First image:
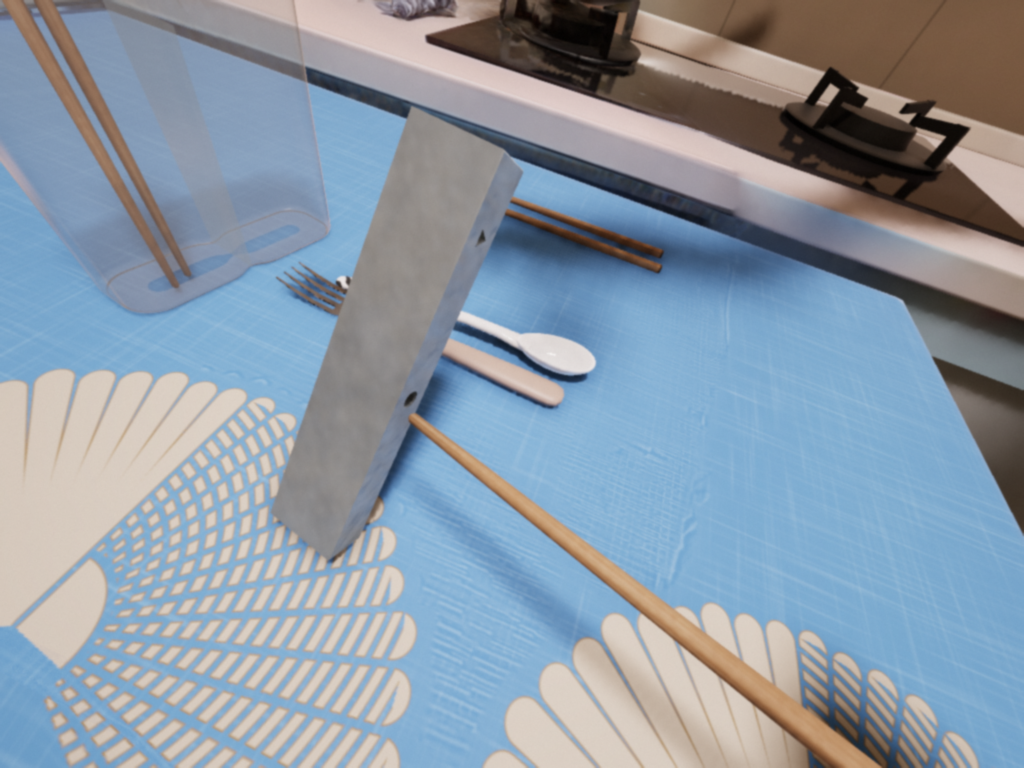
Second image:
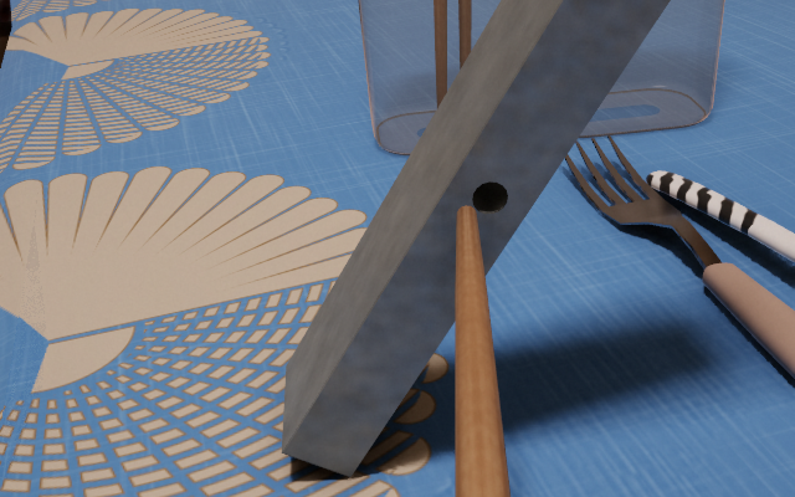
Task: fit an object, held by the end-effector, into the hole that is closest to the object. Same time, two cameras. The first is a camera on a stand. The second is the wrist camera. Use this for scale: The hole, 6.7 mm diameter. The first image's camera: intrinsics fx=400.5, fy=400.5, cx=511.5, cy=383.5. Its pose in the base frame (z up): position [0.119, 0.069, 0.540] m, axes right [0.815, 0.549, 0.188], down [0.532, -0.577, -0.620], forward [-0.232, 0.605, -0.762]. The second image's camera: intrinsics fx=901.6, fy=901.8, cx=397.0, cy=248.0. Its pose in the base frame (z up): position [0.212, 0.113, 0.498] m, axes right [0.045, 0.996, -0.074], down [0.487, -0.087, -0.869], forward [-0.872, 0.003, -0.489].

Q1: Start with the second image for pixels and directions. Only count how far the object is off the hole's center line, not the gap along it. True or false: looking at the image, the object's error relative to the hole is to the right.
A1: False
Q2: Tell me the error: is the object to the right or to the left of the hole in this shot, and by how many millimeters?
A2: To the left, 5.0 millimeters
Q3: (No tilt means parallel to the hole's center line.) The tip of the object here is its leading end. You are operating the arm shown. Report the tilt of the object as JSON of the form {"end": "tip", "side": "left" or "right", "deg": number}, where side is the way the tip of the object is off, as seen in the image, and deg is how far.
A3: {"end": "tip", "side": "right", "deg": 5}
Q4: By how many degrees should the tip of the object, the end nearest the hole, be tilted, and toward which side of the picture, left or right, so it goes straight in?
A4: 5° to the left
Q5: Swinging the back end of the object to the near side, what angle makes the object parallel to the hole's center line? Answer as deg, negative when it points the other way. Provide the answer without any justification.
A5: -7
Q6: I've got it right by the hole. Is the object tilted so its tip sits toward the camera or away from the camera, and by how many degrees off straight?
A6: Tip away from the camera, 7°
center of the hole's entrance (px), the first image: (410, 399)
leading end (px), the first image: (410, 416)
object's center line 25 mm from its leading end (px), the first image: (464, 458)
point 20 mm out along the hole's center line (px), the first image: (455, 430)
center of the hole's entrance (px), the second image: (490, 198)
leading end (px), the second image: (466, 213)
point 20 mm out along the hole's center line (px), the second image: (509, 249)
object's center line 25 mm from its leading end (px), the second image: (469, 270)
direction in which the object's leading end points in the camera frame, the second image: [0.05, -0.40, 0.91]
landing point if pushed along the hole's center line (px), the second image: (463, 201)
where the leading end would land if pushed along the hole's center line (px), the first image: (400, 409)
